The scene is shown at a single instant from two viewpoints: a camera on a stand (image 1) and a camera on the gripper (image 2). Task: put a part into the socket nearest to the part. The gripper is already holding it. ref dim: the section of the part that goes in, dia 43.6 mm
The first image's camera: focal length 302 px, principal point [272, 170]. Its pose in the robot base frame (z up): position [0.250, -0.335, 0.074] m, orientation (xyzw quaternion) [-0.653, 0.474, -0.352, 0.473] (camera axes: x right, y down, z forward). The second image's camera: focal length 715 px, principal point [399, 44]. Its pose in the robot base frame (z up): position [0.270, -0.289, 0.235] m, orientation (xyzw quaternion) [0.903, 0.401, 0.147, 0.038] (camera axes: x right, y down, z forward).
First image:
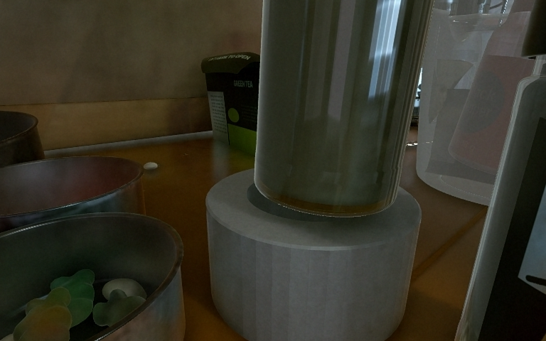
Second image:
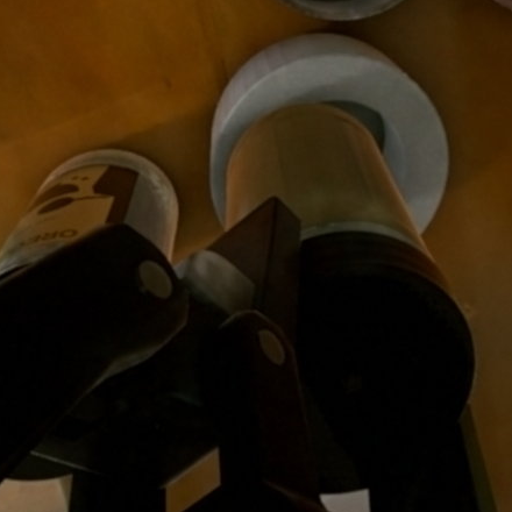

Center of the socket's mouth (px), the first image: [309, 192]
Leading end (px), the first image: [322, 189]
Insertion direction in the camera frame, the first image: [-0.01, 0.95, 0.30]
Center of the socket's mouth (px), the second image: [334, 171]
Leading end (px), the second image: [305, 172]
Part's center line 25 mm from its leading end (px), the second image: [313, 212]
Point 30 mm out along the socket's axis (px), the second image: [351, 213]
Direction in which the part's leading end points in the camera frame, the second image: [-0.21, -0.23, 0.95]
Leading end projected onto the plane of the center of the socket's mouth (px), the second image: [303, 167]
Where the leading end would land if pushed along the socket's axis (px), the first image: [321, 202]
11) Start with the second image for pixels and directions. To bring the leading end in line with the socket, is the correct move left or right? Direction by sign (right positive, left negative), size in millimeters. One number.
8.0
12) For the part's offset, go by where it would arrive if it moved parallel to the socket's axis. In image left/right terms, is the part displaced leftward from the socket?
Yes
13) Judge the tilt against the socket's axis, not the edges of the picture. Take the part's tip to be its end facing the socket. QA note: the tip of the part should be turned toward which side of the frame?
Left
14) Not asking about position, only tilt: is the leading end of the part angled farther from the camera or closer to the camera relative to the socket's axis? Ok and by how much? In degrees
2 degrees closer
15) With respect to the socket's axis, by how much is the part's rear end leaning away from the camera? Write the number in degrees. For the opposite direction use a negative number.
2
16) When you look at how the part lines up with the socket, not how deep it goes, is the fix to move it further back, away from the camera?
Yes
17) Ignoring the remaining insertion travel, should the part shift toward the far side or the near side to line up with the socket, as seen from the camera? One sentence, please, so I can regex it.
It should shift toward the far side.
